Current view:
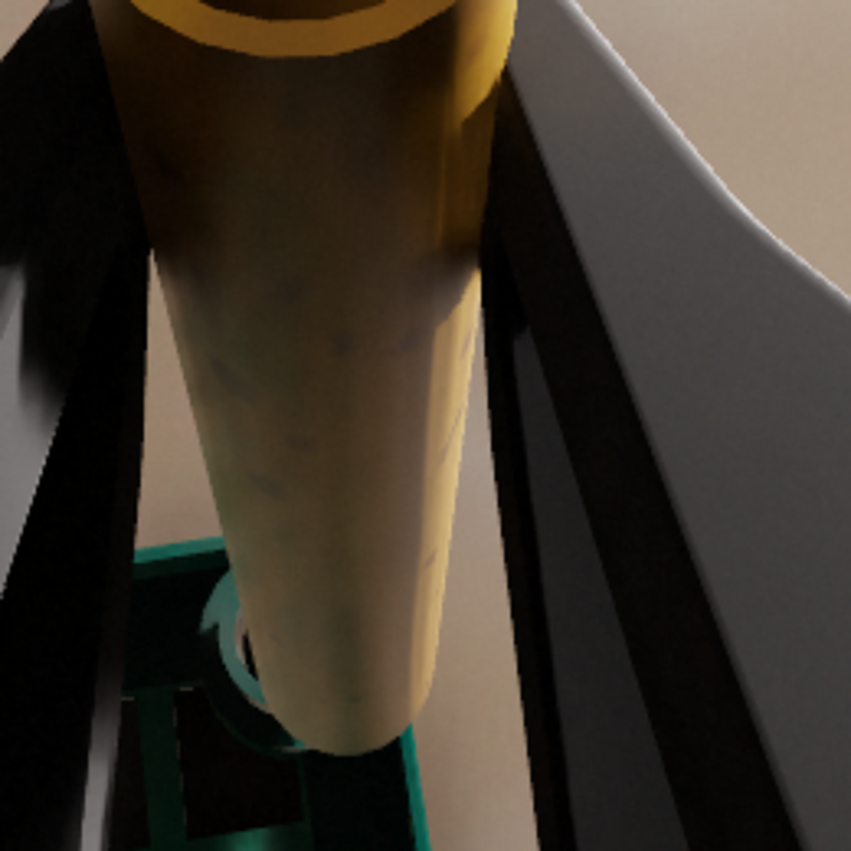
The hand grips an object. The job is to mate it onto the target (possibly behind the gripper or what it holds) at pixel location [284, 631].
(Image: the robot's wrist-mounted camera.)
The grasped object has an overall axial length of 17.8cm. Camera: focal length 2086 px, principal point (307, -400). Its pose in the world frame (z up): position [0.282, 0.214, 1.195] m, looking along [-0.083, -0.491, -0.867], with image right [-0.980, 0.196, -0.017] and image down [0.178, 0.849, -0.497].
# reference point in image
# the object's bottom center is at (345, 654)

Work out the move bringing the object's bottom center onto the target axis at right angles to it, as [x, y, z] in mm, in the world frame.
[6.3, -4.6, 0.0]
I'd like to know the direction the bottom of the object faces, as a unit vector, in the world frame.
[0.01, 0.12, -0.99]
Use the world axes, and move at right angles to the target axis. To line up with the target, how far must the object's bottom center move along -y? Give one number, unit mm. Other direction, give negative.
4.6
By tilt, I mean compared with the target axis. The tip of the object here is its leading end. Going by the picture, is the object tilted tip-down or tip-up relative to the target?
tip-down
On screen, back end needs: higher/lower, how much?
Lower, 7°
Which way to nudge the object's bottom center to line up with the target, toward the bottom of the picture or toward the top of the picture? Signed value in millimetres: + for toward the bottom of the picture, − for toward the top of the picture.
-3.2
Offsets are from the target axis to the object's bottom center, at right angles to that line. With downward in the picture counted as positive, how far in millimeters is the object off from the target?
+3.2 mm
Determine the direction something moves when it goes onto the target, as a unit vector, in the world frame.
[0.00, 0.00, -1.00]
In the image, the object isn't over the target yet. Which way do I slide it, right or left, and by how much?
Left, 7.1 mm
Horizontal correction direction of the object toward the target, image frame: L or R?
L
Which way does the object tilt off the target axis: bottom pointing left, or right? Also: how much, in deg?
0°
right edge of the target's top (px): (351, 631)
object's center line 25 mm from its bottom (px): (342, 607)
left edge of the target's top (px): (217, 631)
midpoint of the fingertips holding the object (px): (309, 40)
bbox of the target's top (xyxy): [218, 559, 351, 706]
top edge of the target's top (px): (285, 558)
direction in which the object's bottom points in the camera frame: [0.03, 0.59, 0.80]
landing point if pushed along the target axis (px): (345, 662)
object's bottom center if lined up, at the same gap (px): (280, 621)
